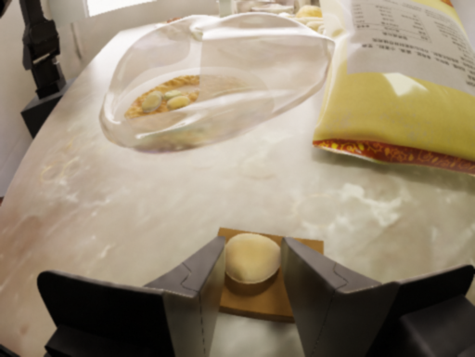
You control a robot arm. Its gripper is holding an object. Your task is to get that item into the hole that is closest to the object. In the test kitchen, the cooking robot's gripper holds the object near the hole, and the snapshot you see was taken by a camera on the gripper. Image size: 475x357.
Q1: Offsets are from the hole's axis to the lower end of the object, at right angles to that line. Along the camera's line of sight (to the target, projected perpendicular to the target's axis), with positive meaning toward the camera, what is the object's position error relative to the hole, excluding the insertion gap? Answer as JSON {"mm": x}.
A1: {"mm": 2.6}

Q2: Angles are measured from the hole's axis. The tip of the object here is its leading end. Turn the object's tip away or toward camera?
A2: away

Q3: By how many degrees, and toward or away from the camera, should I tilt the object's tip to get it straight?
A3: 10 degrees, away from the camera.
